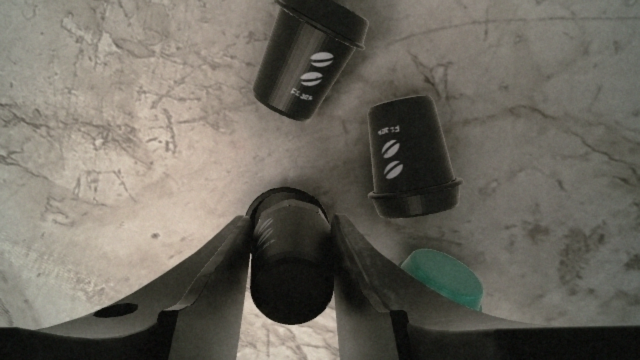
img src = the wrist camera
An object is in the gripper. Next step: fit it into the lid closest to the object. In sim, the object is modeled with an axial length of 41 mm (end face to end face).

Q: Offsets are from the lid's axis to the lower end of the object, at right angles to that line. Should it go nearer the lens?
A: No
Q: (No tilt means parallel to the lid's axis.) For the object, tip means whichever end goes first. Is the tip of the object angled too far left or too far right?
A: Too far left
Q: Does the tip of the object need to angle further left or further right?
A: Further right
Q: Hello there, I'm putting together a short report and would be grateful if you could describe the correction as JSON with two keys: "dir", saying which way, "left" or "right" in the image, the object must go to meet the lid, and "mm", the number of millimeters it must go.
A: {"dir": "left", "mm": 3.2}
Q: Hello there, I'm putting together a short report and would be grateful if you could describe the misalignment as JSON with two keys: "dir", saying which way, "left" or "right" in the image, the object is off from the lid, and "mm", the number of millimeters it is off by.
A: {"dir": "right", "mm": 3.2}
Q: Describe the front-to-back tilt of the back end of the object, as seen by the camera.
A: Leaning away from the camera
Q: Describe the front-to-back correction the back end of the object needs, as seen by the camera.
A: Leaning toward the camera
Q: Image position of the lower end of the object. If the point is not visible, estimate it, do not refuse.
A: (293, 234)
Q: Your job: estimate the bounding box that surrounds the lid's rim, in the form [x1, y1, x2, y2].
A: [248, 192, 324, 265]
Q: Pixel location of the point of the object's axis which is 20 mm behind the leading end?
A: (292, 259)
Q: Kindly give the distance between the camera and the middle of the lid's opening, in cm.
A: 17.5 cm
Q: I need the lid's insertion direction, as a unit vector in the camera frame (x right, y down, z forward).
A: [0.03, -0.21, 0.98]
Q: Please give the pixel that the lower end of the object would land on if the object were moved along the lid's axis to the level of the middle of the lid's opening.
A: (295, 226)
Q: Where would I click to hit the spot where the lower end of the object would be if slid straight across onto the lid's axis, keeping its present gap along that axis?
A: (283, 238)
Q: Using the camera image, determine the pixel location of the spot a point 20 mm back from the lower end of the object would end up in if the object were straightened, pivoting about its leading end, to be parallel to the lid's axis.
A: (287, 254)
